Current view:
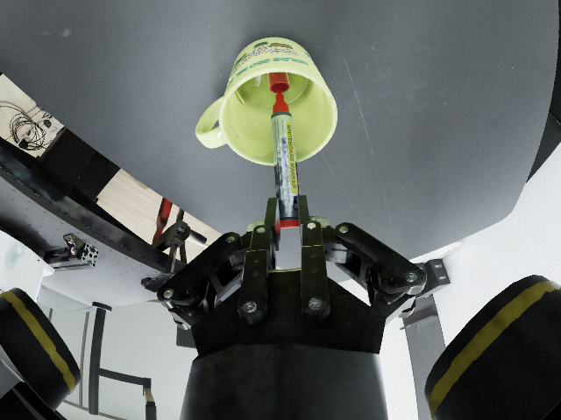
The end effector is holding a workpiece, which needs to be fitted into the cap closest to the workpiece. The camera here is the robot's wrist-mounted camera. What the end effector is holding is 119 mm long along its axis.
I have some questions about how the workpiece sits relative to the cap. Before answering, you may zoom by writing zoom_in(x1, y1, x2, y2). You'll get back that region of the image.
zoom_in(220, 50, 320, 150)
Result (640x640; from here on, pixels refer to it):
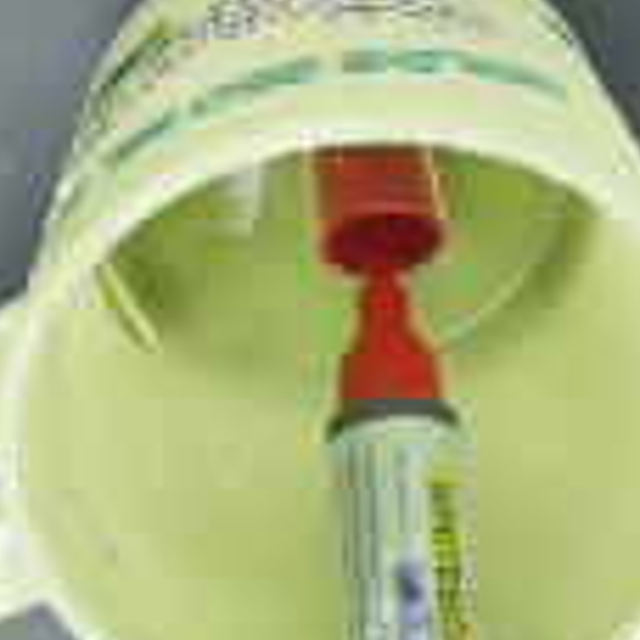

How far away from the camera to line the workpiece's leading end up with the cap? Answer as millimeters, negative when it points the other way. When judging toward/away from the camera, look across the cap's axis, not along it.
-1.5

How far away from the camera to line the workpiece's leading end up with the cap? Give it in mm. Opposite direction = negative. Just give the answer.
-1.5

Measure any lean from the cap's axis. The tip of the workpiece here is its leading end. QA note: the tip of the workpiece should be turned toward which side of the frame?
Left

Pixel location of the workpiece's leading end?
(378, 258)

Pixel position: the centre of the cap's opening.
(381, 242)

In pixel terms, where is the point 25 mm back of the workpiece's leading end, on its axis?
(392, 412)

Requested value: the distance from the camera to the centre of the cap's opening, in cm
22.0 cm

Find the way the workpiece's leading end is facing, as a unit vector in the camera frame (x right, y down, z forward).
[-0.07, -0.99, 0.10]

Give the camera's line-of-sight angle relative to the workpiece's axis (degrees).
56

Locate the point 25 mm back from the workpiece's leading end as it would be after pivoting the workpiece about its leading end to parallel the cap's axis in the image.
(403, 412)

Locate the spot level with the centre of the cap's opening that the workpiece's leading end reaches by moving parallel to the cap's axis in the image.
(377, 249)

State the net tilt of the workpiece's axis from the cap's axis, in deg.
3
